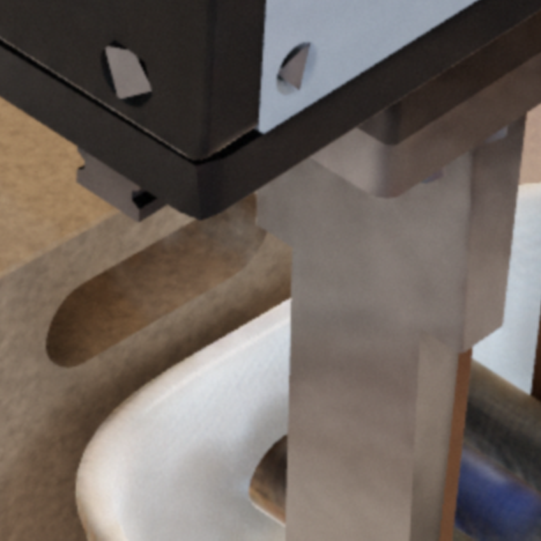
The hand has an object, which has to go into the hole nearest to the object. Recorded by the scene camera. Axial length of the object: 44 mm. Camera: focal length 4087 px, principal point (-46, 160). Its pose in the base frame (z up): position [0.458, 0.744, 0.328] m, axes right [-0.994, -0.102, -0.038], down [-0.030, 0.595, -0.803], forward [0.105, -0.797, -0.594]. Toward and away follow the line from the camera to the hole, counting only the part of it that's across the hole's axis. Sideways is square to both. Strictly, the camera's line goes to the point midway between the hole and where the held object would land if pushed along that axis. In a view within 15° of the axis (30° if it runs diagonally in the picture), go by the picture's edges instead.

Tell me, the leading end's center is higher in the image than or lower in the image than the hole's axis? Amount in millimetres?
2 mm lower
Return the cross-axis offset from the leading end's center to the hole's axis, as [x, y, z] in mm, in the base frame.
[3.8, 4.0, 8.8]
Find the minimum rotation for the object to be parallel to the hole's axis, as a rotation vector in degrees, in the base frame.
[2, 2, -2]
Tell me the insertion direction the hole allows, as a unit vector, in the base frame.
[0.73, -0.69, 0.00]
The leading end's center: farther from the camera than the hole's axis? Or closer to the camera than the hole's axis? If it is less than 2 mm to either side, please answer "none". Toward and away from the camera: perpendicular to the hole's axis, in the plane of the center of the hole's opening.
farther
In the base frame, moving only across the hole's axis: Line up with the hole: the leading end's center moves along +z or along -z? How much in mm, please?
9 mm +z
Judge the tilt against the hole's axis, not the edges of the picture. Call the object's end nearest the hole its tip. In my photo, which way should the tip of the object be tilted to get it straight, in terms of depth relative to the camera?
Away from the camera
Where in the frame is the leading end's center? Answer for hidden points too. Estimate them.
(347, 419)
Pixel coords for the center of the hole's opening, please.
(160, 279)
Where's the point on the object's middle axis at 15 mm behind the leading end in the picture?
(453, 488)
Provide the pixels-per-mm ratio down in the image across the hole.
9.3
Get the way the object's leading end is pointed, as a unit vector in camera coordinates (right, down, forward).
[-0.69, -0.45, 0.57]
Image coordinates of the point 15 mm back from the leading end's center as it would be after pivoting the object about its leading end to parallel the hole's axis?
(449, 486)
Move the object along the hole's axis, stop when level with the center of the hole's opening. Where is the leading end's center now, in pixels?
(197, 321)
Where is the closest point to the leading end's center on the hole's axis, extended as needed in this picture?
(311, 378)
